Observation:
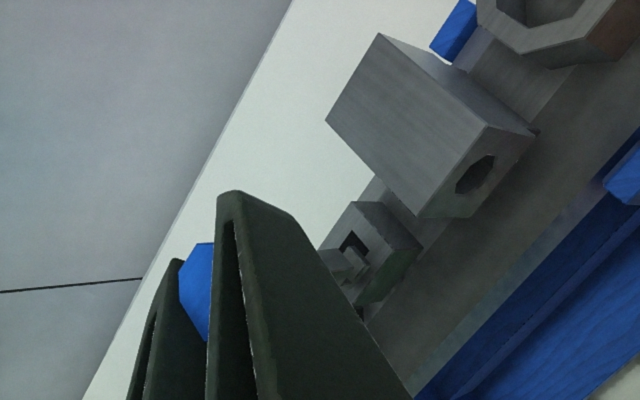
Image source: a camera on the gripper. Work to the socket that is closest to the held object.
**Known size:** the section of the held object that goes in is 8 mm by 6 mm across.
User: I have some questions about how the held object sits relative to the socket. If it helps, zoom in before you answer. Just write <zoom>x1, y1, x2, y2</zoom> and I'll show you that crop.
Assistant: <zoom>280, 190, 410, 320</zoom>
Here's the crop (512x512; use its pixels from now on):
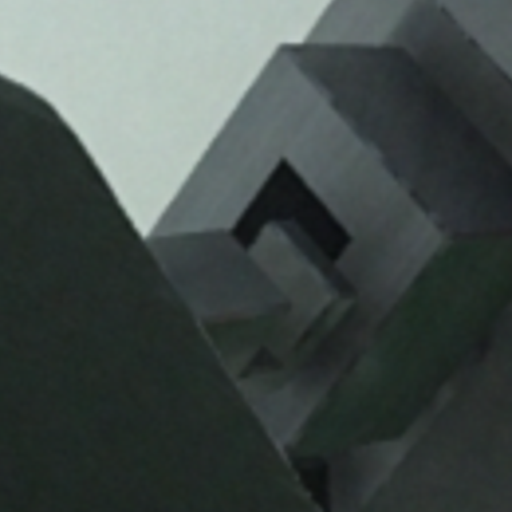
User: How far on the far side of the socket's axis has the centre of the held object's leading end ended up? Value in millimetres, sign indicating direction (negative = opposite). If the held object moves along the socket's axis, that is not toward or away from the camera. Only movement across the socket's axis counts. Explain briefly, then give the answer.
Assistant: Leading end at (286, 305), socket at (277, 251)
Gap along the axis ≈ 1.3 mm
Pushed straight in, it lands at (301, 303)
Its miss has a component of 18.8 px to the near side
Scale that way ≈ 13.74 px/mm
Offset = 18.8 / 13.74 = 1.4 mm
=> -1.4
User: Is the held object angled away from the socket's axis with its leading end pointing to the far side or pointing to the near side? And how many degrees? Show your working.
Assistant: Leading end at (286, 305)
10 mm back along its center line: (184, 323)
If it were straight, that would be at (166, 318)
The difference has a component of 17.1 px to the near side
At about 14.17 px/mm, that's 17.1 / 14.17 = 1.2 mm
Its tail end leans asin(1.2 / 10) = 7° that way, so its leading end points to the far side
=> Far side, 7°
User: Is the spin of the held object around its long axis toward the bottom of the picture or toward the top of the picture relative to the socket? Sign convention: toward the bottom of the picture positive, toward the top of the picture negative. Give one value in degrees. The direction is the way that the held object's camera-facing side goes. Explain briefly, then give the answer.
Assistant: Across its leading end, its midline runs from (252, 267) to (321, 344)
Matched to the socket, that would run from (252, 267) to (321, 343)
So it's rolled about 0°
=> 0
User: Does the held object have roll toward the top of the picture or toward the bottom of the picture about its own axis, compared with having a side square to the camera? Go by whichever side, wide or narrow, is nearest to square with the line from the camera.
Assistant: Up
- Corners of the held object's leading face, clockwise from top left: (293, 215), (363, 292), (280, 394), (213, 316)
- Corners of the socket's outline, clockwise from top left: (283, 154), (354, 238), (272, 349), (205, 264)
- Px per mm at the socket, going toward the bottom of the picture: 17.7
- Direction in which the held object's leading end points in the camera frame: [0.58, 0.00, 0.82]
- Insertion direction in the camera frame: [0.68, 0.02, 0.74]
